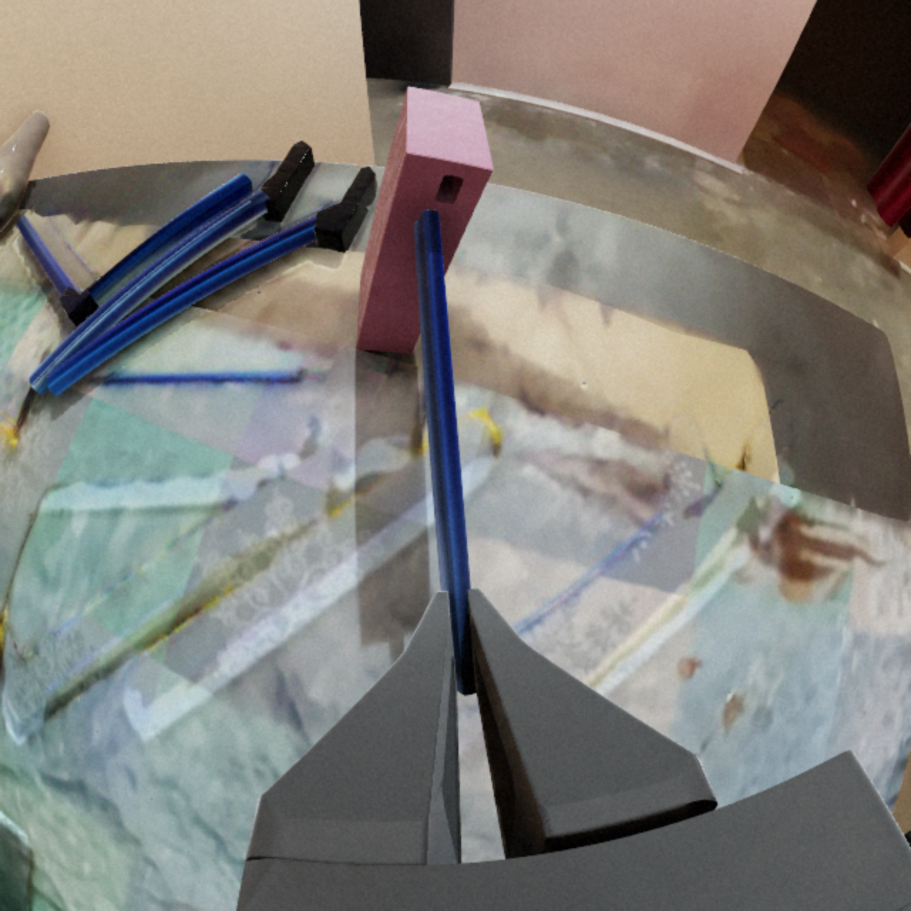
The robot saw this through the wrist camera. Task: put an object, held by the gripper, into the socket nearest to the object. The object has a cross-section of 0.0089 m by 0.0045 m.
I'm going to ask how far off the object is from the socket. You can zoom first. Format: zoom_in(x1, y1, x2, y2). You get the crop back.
zoom_in(330, 100, 550, 320)
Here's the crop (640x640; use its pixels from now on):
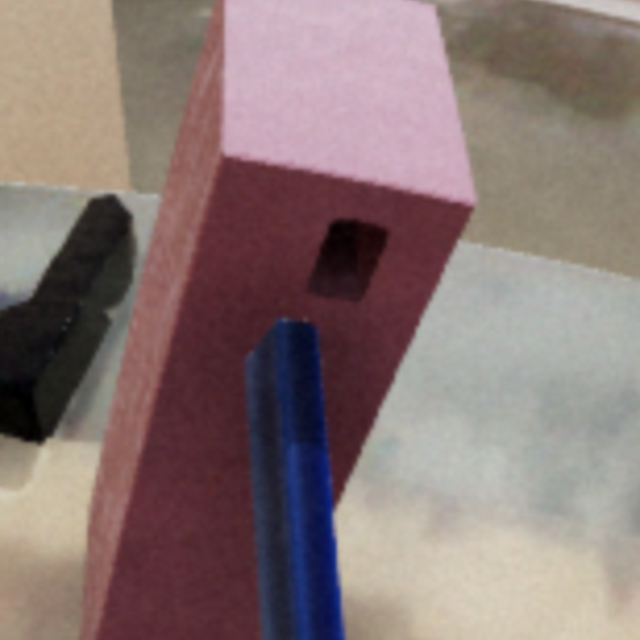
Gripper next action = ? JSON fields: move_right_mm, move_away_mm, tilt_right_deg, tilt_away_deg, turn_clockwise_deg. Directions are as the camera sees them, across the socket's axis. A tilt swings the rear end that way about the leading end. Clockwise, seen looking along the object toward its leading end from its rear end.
{"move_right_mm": 6.9, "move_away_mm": -6.6, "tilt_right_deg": -1, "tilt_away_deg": -14, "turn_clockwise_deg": -9}
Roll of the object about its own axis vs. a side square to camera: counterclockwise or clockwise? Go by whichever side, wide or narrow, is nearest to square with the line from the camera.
Clockwise
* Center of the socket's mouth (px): (347, 260)
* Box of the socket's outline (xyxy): [304, 215, 393, 303]
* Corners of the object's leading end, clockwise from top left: (277, 314), (321, 323), (283, 370), (241, 362)
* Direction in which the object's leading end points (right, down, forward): [-0.08, -0.99, 0.10]
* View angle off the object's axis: 55.2°
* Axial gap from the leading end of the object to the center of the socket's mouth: 4.5 mm
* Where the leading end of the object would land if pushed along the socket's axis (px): (279, 314)
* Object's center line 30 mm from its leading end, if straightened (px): (289, 571)
